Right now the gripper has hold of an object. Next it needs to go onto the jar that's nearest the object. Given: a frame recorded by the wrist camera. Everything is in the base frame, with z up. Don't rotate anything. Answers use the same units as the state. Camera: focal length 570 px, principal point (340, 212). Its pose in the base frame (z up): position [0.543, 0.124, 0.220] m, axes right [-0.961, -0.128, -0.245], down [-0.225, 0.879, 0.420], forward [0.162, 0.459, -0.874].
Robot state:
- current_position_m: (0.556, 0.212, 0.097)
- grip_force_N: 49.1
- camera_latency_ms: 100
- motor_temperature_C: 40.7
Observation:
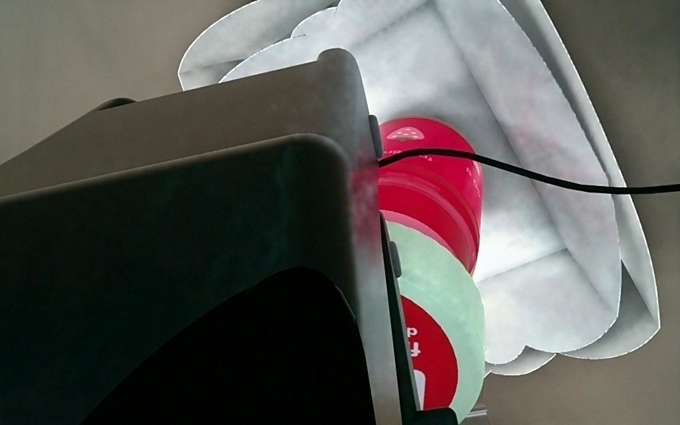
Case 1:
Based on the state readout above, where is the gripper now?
(0.556, 0.212, 0.097)
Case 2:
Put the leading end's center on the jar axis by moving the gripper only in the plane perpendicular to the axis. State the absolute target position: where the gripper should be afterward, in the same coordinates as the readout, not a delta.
(0.557, 0.215, 0.097)
